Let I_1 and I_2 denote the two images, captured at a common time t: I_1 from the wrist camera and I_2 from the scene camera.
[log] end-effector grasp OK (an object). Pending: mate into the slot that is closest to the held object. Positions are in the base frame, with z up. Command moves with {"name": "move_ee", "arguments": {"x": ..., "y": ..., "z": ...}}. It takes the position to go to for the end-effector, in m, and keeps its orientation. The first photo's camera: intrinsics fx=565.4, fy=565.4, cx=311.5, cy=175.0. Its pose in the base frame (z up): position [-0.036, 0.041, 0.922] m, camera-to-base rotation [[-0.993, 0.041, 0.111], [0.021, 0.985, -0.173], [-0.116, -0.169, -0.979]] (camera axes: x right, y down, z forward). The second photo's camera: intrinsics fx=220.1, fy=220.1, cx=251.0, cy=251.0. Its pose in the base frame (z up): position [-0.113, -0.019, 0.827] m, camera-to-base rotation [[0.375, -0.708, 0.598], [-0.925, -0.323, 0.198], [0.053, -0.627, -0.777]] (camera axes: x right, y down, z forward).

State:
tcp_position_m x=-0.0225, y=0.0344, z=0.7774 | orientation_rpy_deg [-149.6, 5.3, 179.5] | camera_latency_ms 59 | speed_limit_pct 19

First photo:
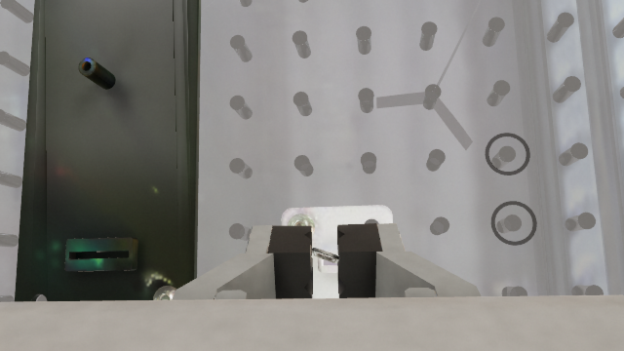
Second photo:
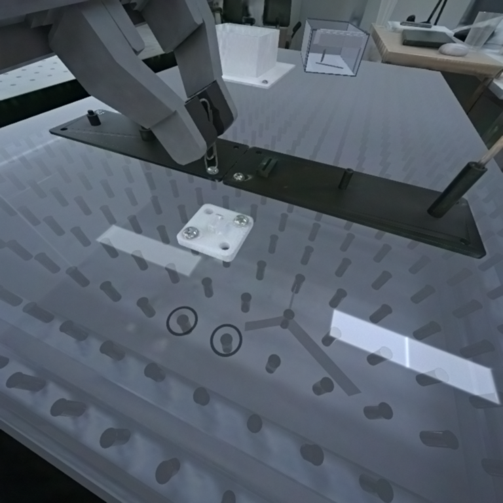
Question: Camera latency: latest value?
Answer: 59 ms
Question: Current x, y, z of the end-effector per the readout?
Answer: x=-0.0225, y=0.0344, z=0.7774
